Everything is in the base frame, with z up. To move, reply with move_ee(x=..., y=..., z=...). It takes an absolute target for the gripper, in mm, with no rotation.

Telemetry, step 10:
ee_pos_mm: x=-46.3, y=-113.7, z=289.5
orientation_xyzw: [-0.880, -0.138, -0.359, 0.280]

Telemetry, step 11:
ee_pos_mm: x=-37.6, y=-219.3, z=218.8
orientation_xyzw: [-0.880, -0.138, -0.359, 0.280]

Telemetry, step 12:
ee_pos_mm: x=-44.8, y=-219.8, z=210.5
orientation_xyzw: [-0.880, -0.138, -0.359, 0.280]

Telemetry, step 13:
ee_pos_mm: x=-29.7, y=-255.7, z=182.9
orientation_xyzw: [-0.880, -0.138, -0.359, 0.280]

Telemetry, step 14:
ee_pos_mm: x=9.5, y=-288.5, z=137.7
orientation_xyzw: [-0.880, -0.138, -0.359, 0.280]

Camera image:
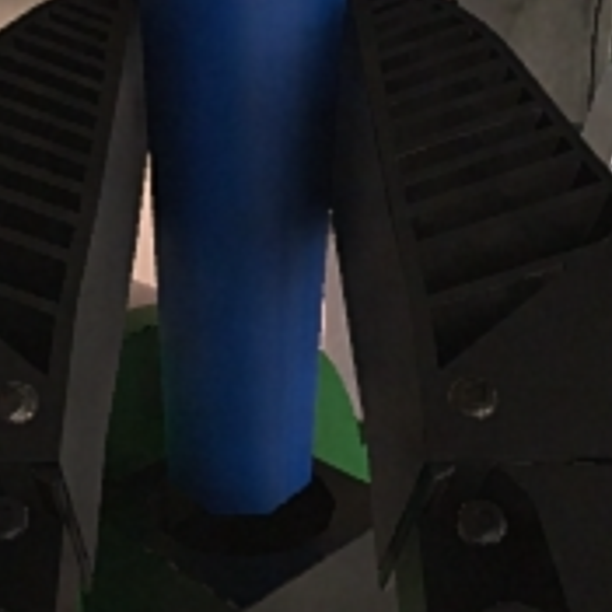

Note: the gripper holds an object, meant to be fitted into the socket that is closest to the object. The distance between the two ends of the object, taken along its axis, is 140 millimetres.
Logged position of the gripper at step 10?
x=-46.3, y=-113.7, z=289.5

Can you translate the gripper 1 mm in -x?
move_ee(x=8.5, y=-288.5, z=137.7)
